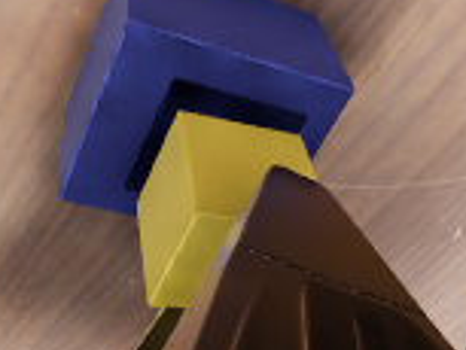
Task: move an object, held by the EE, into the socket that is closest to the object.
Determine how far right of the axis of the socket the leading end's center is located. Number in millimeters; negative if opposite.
-0.1
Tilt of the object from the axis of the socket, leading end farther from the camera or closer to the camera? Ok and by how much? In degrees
3.5° closer
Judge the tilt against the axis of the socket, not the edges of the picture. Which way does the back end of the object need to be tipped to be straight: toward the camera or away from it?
The back end needs to be tipped toward the camera.
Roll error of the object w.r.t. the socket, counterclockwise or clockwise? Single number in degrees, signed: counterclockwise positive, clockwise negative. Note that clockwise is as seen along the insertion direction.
2.2
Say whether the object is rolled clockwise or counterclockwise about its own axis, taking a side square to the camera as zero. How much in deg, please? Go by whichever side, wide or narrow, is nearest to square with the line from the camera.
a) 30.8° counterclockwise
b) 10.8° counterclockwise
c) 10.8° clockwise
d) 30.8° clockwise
d
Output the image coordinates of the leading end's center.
(217, 169)
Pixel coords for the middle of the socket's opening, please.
(214, 153)
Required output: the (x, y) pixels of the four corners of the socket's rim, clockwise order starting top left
(173, 77), (309, 115), (248, 216), (122, 188)
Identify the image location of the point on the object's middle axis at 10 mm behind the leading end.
(225, 208)
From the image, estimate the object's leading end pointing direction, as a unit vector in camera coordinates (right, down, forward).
[-0.19, -0.59, 0.78]
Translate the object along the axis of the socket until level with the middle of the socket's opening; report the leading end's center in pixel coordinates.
(213, 154)
